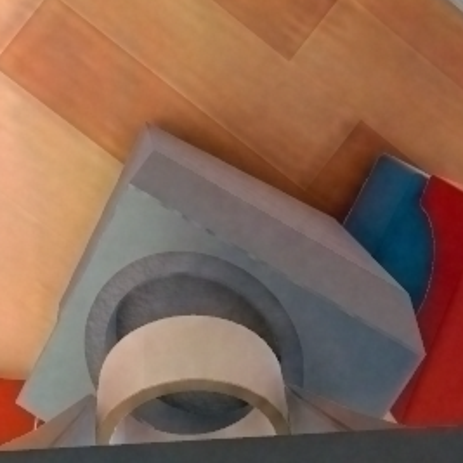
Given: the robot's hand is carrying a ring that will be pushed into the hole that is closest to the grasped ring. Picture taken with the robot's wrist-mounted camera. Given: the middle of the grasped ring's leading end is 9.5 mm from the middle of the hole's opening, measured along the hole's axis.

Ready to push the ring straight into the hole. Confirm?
No. Tilt the ring's back end 16° to the left and 13° nearer to the camera, pivoting on its leading end. Shift the ring 1.5 mm to the left and 1.1 mm further from the camera. Then guide it straight in.

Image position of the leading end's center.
(190, 382)

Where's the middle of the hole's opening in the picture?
(190, 357)

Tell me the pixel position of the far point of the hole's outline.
(168, 434)

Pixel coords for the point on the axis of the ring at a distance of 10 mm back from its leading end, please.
(192, 426)

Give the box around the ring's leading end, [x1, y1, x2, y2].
[99, 314, 280, 444]

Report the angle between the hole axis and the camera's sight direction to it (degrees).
35

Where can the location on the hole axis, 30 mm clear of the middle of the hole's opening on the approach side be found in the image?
(162, 454)

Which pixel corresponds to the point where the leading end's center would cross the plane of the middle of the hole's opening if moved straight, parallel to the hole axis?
(197, 356)
